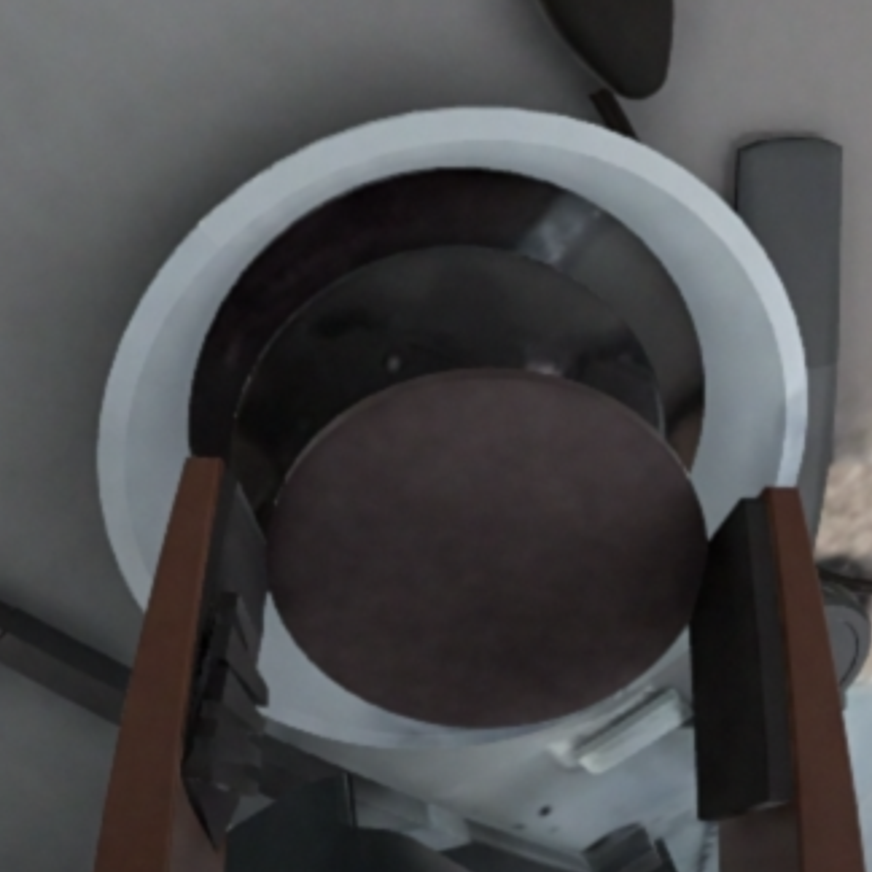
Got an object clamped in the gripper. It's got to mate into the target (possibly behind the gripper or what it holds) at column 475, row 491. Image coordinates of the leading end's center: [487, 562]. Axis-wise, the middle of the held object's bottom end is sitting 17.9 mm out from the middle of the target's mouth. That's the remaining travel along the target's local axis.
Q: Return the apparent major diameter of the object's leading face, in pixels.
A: 431 px

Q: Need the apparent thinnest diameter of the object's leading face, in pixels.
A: 345 px

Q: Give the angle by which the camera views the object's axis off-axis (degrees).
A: 37.8 deg

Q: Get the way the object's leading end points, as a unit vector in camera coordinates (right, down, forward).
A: [-0.02, -0.51, 0.86]

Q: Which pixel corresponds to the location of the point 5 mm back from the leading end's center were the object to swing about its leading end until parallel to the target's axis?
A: [495, 584]

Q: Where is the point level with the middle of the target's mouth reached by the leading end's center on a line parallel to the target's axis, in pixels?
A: [463, 493]

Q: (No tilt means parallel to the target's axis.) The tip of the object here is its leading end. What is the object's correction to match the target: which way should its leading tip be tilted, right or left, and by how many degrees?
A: Left, 10.4 degrees

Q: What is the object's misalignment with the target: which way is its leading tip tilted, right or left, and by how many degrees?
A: Right, 10.4 degrees

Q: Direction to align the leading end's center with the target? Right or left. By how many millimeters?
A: right, 1.8 mm

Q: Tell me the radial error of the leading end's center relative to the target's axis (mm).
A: 1.9 mm
